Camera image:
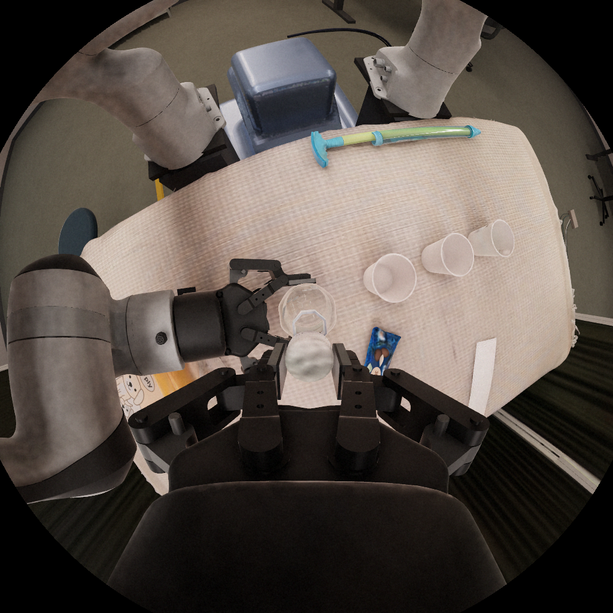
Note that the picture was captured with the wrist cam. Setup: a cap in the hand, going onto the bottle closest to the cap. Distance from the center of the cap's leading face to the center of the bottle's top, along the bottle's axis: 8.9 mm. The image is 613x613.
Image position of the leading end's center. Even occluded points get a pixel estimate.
[309, 351]
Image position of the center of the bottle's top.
[309, 328]
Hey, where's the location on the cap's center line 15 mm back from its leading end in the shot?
[309, 360]
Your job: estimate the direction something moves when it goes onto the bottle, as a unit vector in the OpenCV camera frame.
[-0.01, -0.09, 1.00]
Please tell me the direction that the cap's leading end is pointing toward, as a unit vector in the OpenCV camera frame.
[0.02, -0.18, 0.98]
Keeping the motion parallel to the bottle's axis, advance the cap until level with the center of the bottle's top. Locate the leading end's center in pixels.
[309, 348]
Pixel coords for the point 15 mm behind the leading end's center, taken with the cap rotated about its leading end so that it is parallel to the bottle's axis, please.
[309, 358]
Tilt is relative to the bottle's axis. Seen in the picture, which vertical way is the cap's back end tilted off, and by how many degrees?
Down, 5.1°
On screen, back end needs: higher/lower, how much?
Higher, 5.1°
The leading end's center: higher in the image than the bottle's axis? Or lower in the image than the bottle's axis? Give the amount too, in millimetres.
lower, 15.1 mm
